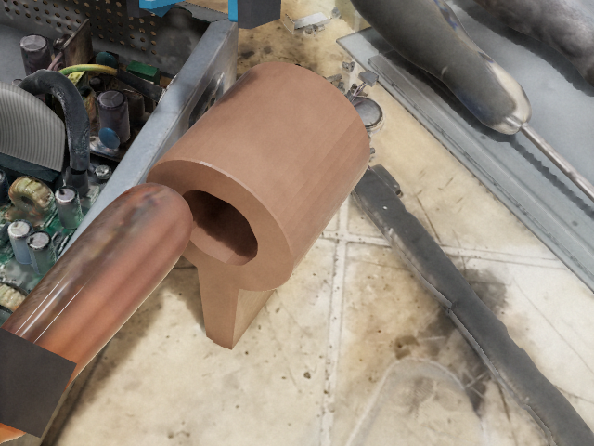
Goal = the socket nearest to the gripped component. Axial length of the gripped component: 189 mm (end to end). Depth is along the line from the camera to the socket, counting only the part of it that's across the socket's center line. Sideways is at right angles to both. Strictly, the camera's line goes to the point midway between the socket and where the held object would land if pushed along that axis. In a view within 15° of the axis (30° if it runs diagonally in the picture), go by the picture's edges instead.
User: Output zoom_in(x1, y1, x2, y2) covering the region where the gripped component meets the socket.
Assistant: zoom_in(30, 80, 380, 430)
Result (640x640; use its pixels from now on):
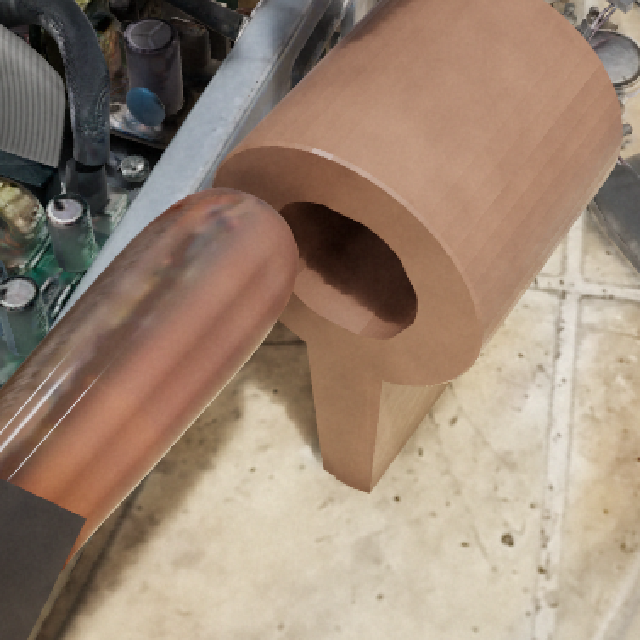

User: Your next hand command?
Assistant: Move the gripped component 14.2 mm to the right and 6.1 mm away from the viewer. Then slide it straight in.
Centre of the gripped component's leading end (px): x=262, y=221
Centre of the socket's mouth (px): x=341, y=272
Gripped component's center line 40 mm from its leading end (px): x=91, y=412
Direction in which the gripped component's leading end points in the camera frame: [0.48, -0.66, 0.58]
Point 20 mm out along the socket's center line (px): x=267, y=360
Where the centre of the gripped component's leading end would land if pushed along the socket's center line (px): x=285, y=196
